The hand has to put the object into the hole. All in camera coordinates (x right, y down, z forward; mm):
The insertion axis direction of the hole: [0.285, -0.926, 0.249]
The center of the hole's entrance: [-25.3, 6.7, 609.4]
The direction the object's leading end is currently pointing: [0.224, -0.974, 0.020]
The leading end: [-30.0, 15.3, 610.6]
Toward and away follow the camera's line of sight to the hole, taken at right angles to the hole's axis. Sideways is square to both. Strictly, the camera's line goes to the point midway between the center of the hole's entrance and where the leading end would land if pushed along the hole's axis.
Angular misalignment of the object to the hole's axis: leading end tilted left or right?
left
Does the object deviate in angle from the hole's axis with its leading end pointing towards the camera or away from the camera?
towards
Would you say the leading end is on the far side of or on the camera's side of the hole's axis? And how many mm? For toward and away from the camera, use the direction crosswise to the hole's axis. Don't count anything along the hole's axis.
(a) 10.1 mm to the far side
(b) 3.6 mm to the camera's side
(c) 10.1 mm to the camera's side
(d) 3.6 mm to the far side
d
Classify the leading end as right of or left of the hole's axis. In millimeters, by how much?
left, 1.8 mm
